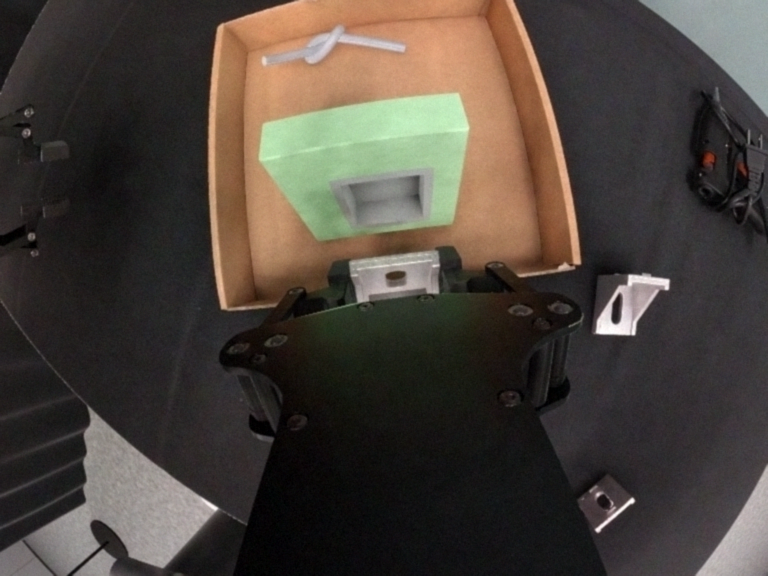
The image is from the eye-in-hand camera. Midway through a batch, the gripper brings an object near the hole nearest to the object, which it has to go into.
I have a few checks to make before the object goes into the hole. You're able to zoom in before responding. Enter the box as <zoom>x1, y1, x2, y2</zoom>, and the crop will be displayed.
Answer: <zoom>290, 130, 480, 320</zoom>
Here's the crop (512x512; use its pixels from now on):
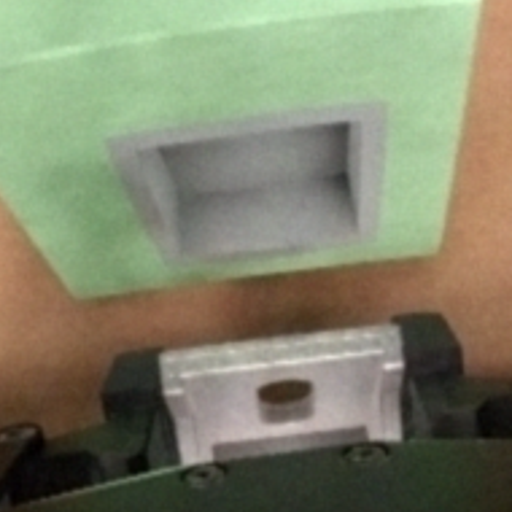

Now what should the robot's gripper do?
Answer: Tilt the object's rear end 2.3° farther from the camera, pivoting on its leading end. Roll it 2.4° counterclockwise, as seen from its rear end. Shift the object 0.5 mm left. Then push it straight in.

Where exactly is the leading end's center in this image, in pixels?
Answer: (282,374)

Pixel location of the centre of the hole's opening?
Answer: (259,197)

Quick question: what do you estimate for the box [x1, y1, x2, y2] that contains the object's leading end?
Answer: [251, 331, 307, 408]

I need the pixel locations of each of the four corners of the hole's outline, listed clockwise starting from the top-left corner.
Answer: (133,149), (361,119), (361,237), (180,260)

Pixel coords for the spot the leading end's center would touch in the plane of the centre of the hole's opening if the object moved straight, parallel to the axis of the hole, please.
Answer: (263,198)

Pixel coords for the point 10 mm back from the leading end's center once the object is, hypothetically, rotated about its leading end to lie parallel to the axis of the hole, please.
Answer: (288,432)
